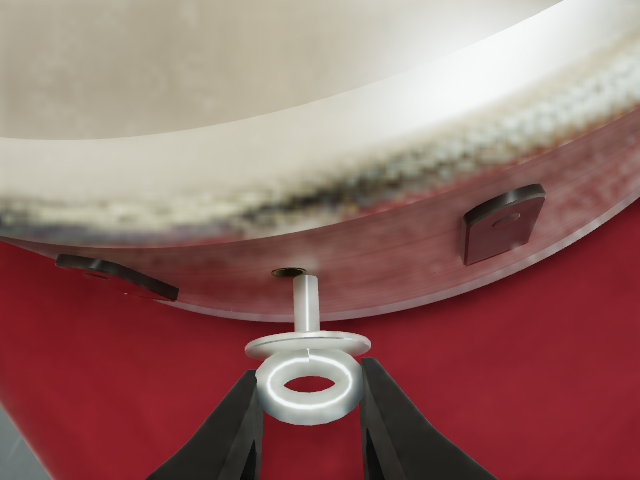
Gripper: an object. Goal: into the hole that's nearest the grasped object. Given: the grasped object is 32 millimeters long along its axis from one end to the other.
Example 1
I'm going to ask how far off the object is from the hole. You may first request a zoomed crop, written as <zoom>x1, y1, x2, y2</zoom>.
<zoom>220, 250, 390, 420</zoom>
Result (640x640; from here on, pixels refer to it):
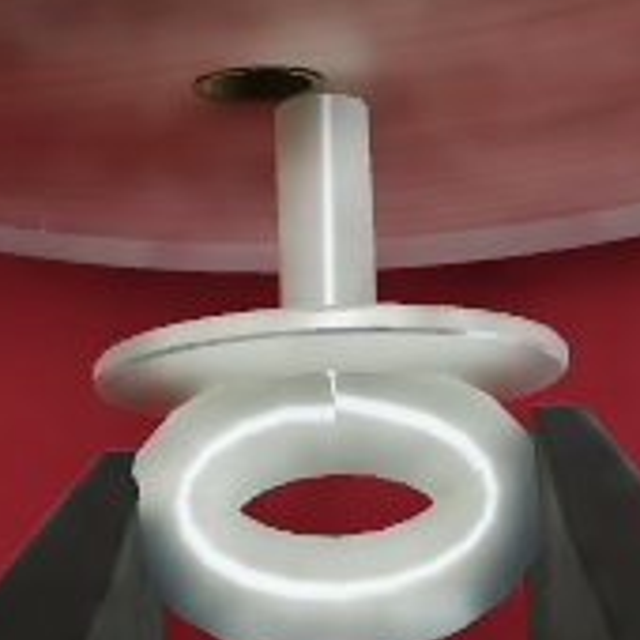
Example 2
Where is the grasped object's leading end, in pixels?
x=321, y=109
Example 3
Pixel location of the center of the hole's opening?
x=258, y=88
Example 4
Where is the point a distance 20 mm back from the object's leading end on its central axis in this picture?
x=334, y=443
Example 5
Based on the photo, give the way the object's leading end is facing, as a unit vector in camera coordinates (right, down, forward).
[-0.05, -0.92, 0.40]
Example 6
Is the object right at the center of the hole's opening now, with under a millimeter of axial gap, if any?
yes
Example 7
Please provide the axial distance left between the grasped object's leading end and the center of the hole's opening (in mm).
1
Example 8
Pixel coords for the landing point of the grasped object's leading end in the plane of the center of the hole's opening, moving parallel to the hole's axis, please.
x=320, y=93
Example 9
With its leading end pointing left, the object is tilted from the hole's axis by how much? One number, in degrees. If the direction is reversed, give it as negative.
-0.6
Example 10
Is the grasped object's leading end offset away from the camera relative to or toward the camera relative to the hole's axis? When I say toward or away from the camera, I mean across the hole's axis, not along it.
away
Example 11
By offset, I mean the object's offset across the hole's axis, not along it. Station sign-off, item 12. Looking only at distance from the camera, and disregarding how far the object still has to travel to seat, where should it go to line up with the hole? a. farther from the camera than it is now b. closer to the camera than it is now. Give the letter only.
b
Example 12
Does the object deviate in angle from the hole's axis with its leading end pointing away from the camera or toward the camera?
away
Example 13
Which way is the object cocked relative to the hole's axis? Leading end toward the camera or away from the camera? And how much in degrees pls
5.3° away
